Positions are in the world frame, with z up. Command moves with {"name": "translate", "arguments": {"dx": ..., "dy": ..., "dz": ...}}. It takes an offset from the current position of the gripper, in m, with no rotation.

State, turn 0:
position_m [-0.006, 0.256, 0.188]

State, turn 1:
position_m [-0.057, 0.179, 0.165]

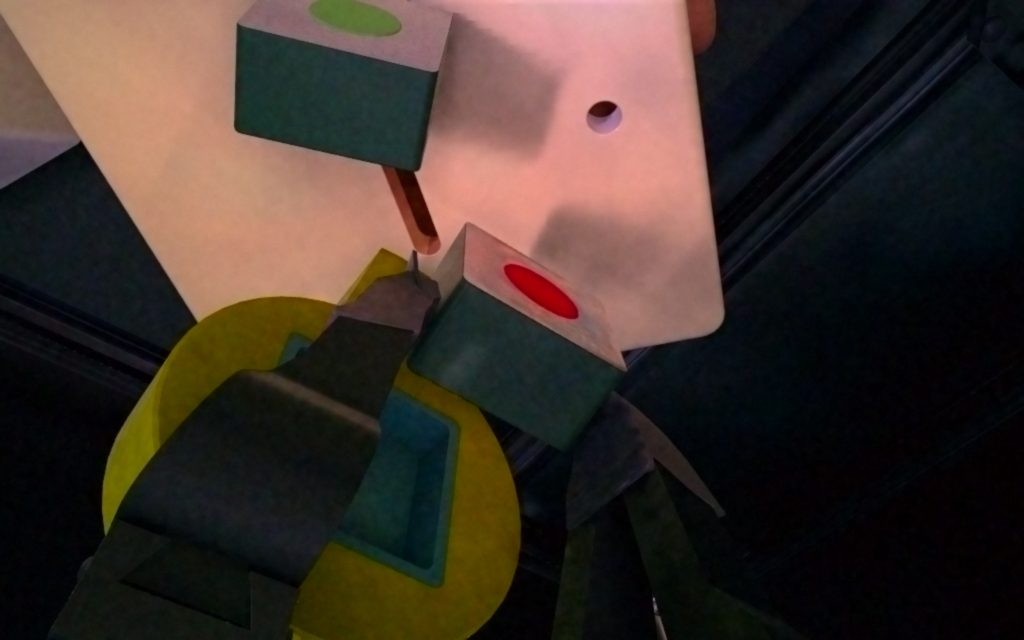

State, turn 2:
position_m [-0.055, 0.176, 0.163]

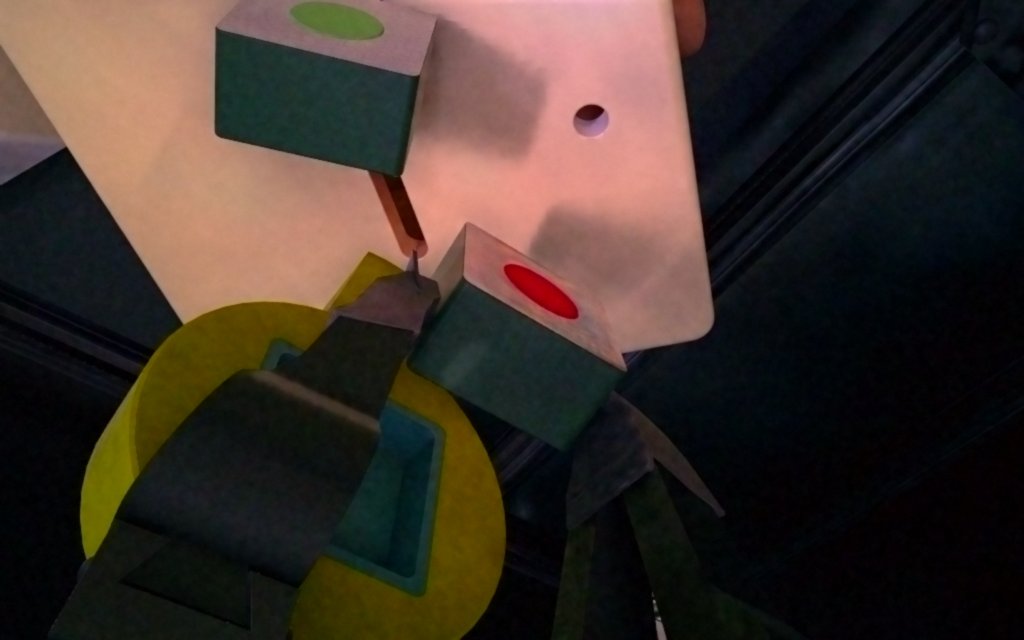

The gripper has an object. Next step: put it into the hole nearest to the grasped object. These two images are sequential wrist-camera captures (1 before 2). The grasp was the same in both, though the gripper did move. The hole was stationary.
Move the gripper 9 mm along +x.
{"name": "translate", "arguments": {"dx": 0.009, "dy": 0.000, "dz": 0.000}}
